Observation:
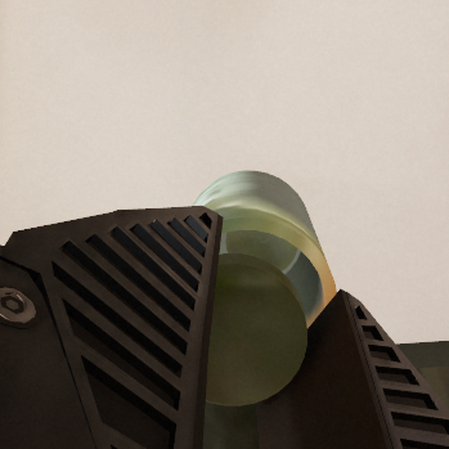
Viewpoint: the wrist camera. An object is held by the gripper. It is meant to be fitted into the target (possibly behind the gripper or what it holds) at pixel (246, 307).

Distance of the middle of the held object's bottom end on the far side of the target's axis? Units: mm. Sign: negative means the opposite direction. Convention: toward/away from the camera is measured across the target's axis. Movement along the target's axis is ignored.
-3.3

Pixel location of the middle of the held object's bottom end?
(233, 321)

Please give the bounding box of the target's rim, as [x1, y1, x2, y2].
[166, 230, 324, 381]

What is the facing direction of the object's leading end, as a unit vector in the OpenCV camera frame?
[0.03, -0.18, 0.98]

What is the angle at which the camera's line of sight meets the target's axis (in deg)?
21

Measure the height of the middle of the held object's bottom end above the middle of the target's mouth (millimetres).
16.0

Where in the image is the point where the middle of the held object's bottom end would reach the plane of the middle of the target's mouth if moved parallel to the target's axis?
(235, 291)

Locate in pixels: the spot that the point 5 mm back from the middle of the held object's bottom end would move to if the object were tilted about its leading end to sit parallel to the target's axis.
(232, 332)
